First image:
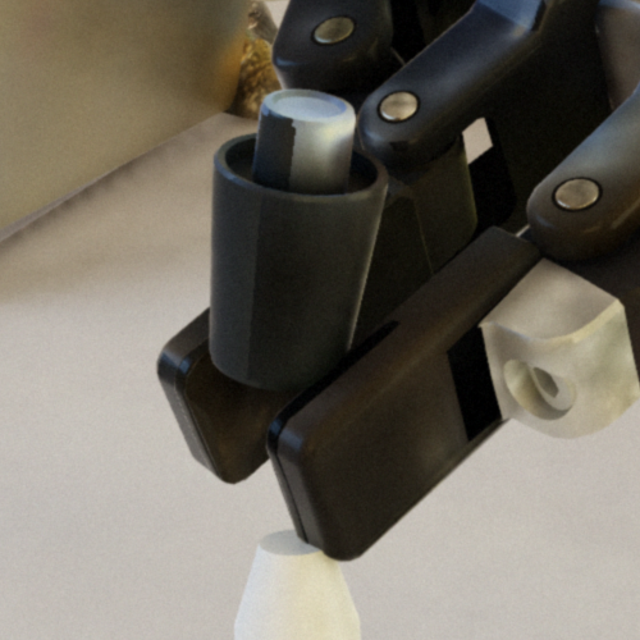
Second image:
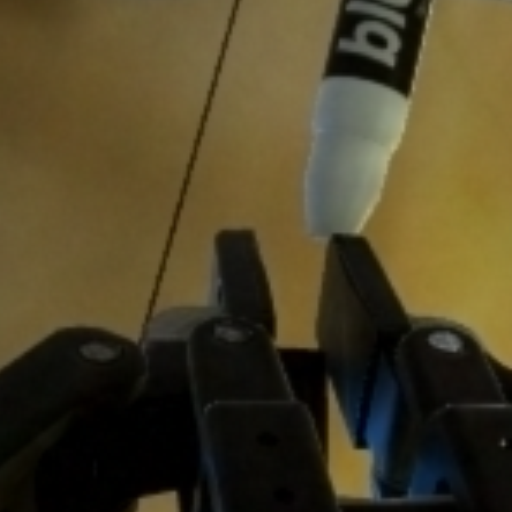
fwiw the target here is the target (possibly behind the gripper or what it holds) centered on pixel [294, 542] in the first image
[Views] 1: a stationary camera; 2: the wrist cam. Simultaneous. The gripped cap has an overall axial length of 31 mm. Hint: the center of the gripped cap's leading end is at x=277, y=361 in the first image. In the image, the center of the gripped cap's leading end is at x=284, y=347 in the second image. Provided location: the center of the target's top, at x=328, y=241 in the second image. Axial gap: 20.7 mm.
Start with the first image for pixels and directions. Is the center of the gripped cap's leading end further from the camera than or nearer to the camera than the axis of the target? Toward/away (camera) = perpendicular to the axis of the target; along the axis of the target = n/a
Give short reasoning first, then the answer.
The first image: leading end at x=277, y=361, target at x=294, y=542
The second image: leading end at x=284, y=347, target at x=328, y=241
Let g be the gap along the axis, d the offset away from the first image's camera, and s the offset to the right in the first image
s ≈ -1.2 mm
In the first image it looks 20.3 mm out along the axis: 0.93 g + 0.37 d = 20.3
In the second image it looks -2.7 mm across the axis (right is positive): -0.6 d + 0.8 s = -2.7
Solving: g = 20.7 mm, d = 2.9 mm
=> Further

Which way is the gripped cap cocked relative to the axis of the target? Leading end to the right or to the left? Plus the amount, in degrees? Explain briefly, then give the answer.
Leading end at x=277, y=361
30 mm back along its center line: x=308, y=109
If it were straight, that would be at x=267, y=95
The difference has a component of 40.4 px to the right
At about 9.35 px/mm, that's 40.4 / 9.35 = 4.3 mm
Its tail end leans asin(4.3 / 30) = 8° that way, so its leading end points to the left
=> Left, 8 degrees

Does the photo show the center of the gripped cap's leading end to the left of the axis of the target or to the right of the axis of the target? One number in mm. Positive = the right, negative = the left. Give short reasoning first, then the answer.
Leading end at x=277, y=361, target at x=294, y=542
Gap along the axis ≈ 20.7 mm
Pushed straight on, it lands at x=283, y=533
Its miss has a component of 10.6 px to the left
Scale that way ≈ 8.79 px/mm
Offset = 10.6 / 8.79 = 1.2 mm
=> -1.2

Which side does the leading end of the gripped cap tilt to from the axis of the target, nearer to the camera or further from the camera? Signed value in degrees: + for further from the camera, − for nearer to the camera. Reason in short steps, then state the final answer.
If it were straight, the gripped cap would be seen about 73° from end-on
It's seen about 64° from end-on
Its tail end leans 73 - 64 = 9° nearer to the camera, so its leading end points further from the camera
=> 9

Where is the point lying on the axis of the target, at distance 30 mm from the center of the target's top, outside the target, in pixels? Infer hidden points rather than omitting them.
x=285, y=287

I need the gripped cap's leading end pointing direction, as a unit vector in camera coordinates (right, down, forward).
[-0.12, 0.88, 0.45]

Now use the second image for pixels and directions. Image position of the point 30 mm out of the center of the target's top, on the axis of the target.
x=285, y=402

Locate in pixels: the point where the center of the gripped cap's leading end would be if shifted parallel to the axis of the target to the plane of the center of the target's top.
x=314, y=236
